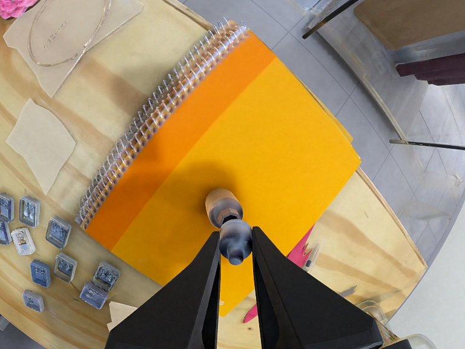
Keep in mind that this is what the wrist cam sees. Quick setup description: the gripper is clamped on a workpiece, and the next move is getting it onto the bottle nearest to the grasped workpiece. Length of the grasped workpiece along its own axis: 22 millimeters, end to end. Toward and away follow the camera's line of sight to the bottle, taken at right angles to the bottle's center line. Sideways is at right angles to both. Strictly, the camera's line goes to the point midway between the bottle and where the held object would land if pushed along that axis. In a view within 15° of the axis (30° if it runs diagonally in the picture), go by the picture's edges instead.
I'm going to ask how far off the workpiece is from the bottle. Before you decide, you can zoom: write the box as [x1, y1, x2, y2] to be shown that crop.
[170, 190, 270, 290]
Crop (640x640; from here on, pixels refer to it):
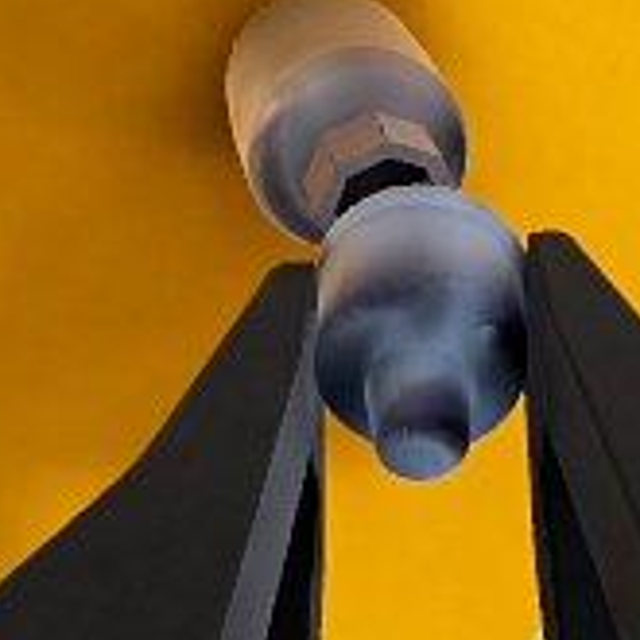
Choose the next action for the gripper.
Swing the workpiece's rear end 13.7 deg right, pivoting on its leading end. Move the workpiece 0.7 mm to the near side. Then slide it straight on.
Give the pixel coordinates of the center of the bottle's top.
(390, 210)
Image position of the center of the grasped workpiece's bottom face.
(423, 277)
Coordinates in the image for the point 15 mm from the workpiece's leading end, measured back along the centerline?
(423, 391)
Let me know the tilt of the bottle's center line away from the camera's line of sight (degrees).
24.5
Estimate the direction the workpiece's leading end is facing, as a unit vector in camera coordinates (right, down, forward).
[0.01, -0.30, 0.95]
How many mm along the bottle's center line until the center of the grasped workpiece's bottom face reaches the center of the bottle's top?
12.6 mm
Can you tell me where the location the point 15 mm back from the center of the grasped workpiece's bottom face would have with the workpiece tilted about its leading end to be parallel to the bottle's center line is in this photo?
(468, 366)
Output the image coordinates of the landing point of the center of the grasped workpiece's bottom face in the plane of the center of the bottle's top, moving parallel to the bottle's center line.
(393, 217)
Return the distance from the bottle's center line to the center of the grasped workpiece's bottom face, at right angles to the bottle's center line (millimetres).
0.7
